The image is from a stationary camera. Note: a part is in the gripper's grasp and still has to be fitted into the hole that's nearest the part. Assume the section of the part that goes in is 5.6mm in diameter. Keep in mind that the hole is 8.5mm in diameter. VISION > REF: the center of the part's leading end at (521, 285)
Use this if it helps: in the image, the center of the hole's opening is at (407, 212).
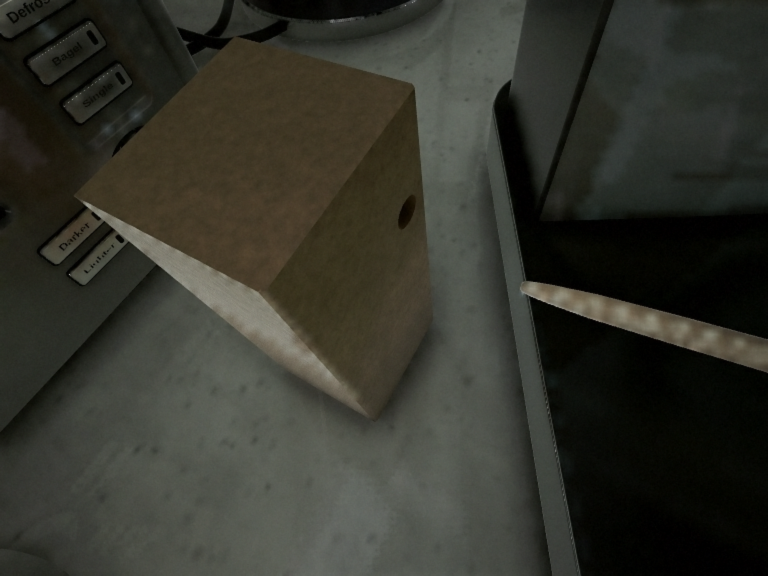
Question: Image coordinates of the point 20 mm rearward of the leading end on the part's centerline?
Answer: (620, 314)
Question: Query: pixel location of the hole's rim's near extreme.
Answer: (401, 209)
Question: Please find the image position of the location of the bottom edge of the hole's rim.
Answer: (400, 229)
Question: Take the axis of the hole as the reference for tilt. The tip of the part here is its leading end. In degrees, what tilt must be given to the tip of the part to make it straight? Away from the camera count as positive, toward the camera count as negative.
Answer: -2°
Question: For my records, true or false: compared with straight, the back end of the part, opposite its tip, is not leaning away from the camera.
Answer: True
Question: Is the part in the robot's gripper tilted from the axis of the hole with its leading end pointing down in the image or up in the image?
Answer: Down
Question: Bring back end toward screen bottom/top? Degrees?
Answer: Toward screen bottom, 7°
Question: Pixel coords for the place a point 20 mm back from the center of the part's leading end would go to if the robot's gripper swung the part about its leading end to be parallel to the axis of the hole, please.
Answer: (615, 324)
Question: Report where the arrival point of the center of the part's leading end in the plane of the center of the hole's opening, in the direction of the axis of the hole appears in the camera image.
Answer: (401, 237)
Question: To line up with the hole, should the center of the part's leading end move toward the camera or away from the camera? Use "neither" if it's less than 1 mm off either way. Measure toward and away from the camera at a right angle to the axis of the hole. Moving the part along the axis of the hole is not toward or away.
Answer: Toward
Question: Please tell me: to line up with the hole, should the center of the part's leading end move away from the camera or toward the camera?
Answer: Toward
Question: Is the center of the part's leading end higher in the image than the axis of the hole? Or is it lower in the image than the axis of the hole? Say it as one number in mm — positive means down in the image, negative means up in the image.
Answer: 6.0
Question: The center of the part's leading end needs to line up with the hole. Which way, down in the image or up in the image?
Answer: Up
